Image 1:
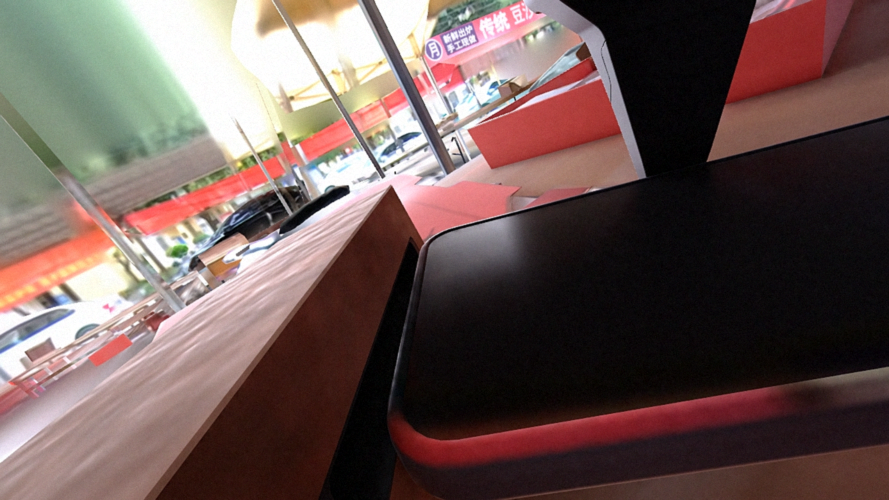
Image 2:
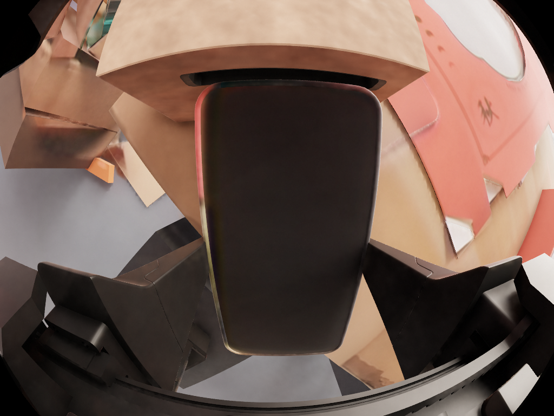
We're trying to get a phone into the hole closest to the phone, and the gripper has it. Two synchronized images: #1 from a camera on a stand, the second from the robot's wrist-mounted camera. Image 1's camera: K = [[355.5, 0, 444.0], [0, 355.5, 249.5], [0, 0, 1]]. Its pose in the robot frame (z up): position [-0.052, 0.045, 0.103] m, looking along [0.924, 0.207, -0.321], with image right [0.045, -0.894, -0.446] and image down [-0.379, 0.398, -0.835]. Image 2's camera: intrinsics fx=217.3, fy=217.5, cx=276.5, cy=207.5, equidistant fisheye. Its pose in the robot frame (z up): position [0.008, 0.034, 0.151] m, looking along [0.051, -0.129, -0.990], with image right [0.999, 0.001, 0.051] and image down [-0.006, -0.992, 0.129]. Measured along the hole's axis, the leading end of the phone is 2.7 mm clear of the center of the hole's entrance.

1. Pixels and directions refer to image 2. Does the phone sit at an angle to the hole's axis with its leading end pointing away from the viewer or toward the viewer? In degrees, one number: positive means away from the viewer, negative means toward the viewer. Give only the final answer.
-11
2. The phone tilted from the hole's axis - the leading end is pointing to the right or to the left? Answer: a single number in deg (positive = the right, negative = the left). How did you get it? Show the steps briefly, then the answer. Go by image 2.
Leading end at (290, 81)
50 mm back along its center line: (288, 196)
If it were straight, that would be at (290, 200)
The difference has a component of 1.7 px to the left
At about 2.39 px/mm, that's 1.7 / 2.39 = 0.7 mm
Its rear end leans asin(0.7 / 50) = 1° that way, so its leading end points to the right
=> 1
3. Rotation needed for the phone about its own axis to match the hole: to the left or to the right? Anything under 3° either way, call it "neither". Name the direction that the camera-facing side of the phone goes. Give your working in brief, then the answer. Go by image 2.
Across its leading end, its midline runs from (211, 84) to (365, 88)
Matched to the hole, that would run from (210, 83) to (364, 88)
So it's rolled about 2° to the left
=> neither
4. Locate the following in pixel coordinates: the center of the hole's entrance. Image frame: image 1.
(401, 328)
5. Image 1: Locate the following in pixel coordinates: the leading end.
(412, 319)
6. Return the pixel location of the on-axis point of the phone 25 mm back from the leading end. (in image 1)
(519, 295)
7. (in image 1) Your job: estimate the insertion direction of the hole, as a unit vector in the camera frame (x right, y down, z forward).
[-0.89, 0.40, 0.21]
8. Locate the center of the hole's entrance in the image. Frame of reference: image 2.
(285, 75)
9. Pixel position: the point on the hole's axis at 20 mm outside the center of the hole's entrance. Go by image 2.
(285, 119)
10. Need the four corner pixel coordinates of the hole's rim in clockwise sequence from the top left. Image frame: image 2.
(186, 74), (380, 80), (369, 90), (195, 85)
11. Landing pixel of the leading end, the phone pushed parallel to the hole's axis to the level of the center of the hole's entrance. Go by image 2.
(290, 75)
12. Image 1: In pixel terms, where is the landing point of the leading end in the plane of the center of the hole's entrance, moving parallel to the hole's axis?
(402, 323)
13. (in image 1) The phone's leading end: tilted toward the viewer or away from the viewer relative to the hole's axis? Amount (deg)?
5° toward
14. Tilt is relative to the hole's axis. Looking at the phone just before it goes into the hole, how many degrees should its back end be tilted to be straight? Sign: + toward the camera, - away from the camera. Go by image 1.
+5°
